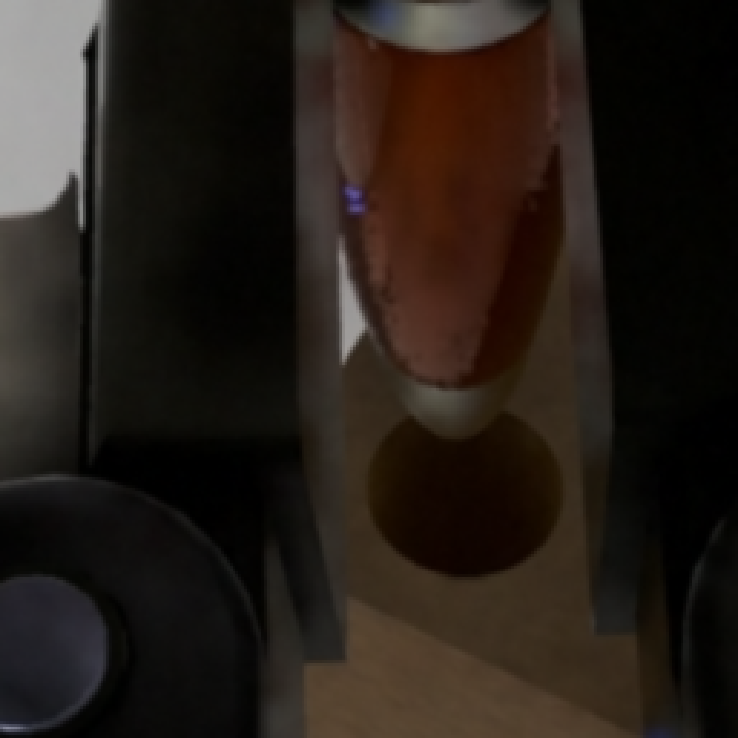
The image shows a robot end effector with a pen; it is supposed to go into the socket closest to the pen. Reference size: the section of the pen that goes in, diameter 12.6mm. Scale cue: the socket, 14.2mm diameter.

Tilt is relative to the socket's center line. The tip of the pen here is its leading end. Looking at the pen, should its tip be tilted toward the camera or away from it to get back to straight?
toward
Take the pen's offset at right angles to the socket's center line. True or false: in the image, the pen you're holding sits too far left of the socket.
True
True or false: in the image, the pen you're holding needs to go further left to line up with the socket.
False
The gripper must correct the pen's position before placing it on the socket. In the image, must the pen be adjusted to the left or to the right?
To the right
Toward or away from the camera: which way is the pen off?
Toward the camera
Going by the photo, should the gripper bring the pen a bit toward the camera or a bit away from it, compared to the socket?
A bit away from the camera, 3.9 mm.
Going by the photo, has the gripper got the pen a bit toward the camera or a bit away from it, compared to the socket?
A bit toward the camera, 3.9 mm.
